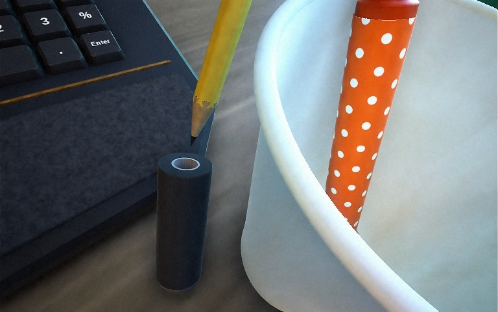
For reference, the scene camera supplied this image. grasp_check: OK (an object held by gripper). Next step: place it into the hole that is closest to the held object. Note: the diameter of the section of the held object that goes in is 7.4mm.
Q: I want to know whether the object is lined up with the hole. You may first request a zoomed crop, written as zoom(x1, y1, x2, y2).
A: zoom(100, 40, 250, 190)
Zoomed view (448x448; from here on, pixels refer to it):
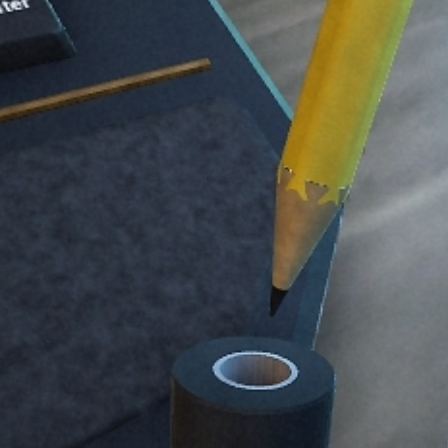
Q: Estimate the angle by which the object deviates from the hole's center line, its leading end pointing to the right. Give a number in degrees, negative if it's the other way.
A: -11.5
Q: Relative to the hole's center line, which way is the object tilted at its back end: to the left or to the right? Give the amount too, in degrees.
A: right, 11.5°
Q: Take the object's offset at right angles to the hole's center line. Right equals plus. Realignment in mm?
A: -1.3 mm
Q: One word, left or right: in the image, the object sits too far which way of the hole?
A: right
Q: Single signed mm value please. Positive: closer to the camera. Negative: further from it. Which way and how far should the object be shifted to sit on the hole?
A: -2.2
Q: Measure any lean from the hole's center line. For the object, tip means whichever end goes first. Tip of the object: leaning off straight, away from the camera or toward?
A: Away
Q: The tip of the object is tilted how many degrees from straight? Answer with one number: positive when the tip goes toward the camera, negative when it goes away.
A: -6.2°
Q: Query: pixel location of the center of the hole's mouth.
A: (256, 369)
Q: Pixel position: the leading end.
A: (271, 315)
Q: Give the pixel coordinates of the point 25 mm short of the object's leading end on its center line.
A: (338, 100)
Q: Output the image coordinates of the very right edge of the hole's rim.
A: (292, 371)
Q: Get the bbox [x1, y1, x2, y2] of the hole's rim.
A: [219, 354, 291, 386]
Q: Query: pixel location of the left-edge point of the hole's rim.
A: (219, 367)
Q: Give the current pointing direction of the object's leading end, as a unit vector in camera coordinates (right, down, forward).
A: [-0.36, 0.82, 0.45]
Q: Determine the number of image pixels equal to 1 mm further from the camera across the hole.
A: 3.9
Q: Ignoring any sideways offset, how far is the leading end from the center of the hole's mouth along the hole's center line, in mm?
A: 7.9 mm
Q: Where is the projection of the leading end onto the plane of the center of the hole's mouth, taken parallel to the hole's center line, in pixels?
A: (266, 379)
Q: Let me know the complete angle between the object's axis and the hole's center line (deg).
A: 13.1°
